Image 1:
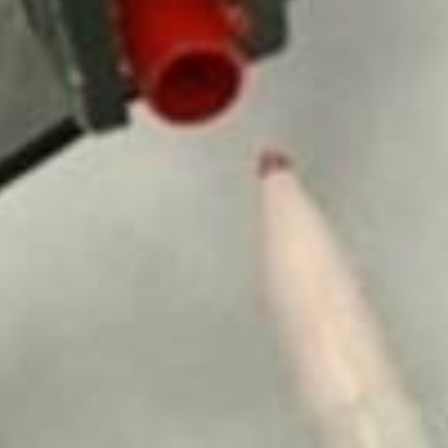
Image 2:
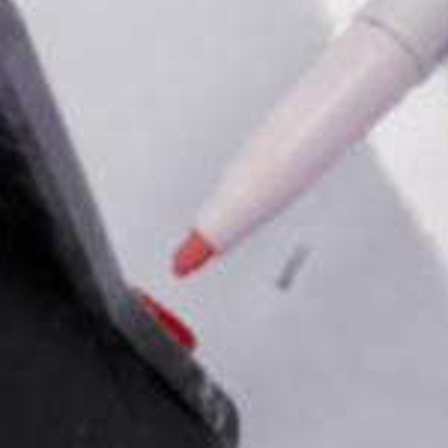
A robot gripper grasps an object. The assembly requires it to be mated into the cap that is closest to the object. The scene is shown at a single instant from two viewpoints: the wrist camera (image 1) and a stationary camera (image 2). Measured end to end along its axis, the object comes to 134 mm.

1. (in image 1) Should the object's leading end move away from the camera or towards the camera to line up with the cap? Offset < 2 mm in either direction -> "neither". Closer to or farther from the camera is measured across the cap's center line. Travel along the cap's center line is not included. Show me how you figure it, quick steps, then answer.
Image 1: leading end at x=267, y=152, cap at x=196, y=86
Image 2: leading end at x=174, y=273, cap at x=150, y=308
Let g be the gap along the axis, d the offset away from image 1's camera, and s the offset to the right in image 1
s ≈ 3.1 mm
In image 1 it looks 9.0 mm out along the axis: 0.66 g + 0.75 d - 0.01 s = 9.0
In image 2 it looks 4.1 mm out along the axis: 0.99 g - 0.14 d - 0.06 s = 4.1
Solving: g = 5.4 mm, d = 7.3 mm
=> Towards
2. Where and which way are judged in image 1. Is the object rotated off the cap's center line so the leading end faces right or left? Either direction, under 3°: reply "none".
Right
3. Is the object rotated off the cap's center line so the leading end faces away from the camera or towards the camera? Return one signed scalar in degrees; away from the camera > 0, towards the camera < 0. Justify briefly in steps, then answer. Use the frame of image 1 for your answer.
Leading end at x=267, y=152
30 mm back along its center line: x=354, y=402
If it were straight, that would be at x=389, y=365
The difference has a component of 19.7 px away from the camera
At about 6.77 px/mm, that's 19.7 / 6.77 = 2.9 mm
Its rear end leans asin(2.9 / 30) = 6° that way, so its leading end points towards the camera
=> -6
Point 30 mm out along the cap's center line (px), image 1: x=306, y=293
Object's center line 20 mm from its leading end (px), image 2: x=306, y=134
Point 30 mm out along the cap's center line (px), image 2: x=319, y=53
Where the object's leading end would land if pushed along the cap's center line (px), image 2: x=143, y=319
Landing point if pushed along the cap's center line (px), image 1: x=249, y=120
